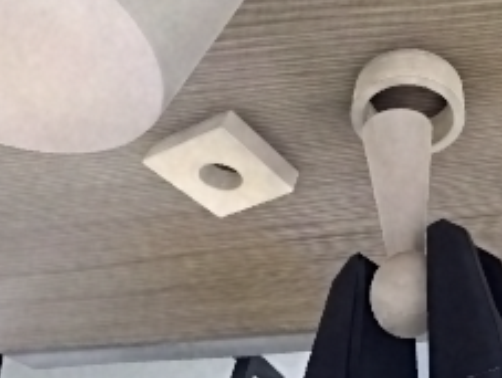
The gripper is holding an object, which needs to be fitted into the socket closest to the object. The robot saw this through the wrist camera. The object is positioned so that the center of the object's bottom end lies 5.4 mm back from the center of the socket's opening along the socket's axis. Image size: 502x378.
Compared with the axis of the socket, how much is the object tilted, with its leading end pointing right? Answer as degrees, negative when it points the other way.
-6
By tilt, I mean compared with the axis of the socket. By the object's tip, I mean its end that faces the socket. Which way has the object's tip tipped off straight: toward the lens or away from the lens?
Toward the lens, by 6°.
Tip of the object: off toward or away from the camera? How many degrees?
Toward, 6°
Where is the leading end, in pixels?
[397, 130]
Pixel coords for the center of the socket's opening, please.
[408, 120]
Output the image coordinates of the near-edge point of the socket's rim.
[410, 85]
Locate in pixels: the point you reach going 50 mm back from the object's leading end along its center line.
[408, 283]
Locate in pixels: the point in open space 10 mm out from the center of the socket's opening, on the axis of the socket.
[407, 141]
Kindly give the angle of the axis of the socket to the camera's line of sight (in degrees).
45 degrees
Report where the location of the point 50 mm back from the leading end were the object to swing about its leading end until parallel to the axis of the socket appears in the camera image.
[387, 275]
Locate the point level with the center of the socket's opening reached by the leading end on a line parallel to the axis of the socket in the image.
[398, 119]
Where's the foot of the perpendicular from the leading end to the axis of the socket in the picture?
[407, 131]
